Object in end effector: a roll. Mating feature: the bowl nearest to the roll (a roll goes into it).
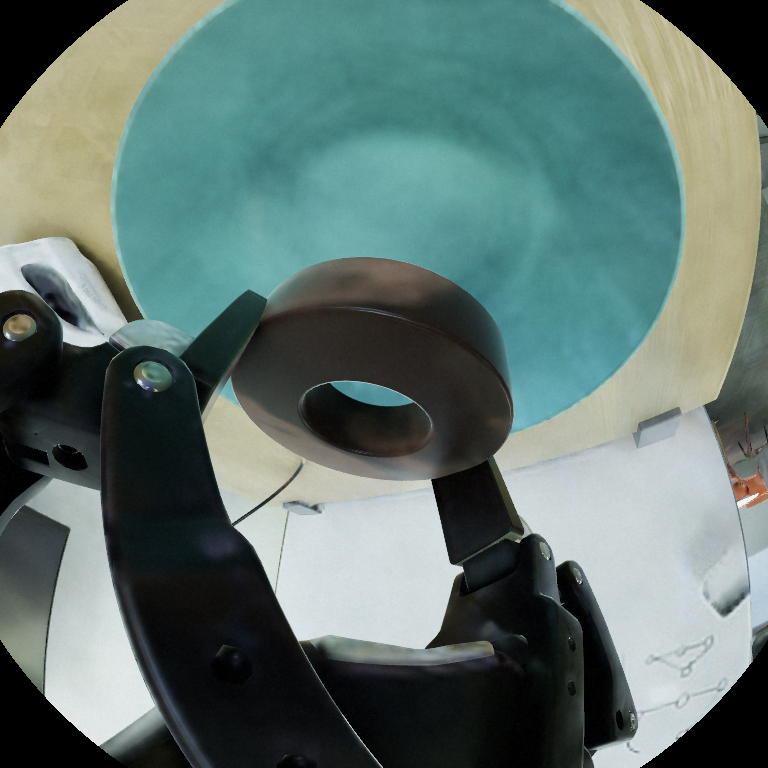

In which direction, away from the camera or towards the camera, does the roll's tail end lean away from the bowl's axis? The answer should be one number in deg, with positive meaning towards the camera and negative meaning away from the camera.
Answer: 1
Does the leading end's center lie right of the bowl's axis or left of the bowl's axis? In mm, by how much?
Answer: Left, 1.2 mm
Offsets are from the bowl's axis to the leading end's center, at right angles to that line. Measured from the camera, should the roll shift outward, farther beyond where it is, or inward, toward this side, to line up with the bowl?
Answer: Inward
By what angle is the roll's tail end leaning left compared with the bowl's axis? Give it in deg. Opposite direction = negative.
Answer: 5
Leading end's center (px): (376, 370)
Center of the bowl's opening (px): (387, 310)
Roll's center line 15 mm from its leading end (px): (367, 412)
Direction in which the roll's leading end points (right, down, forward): [0.16, -0.77, 0.62]
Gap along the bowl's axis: 6.7 mm
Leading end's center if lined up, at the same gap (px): (385, 327)
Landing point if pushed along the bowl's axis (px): (378, 353)
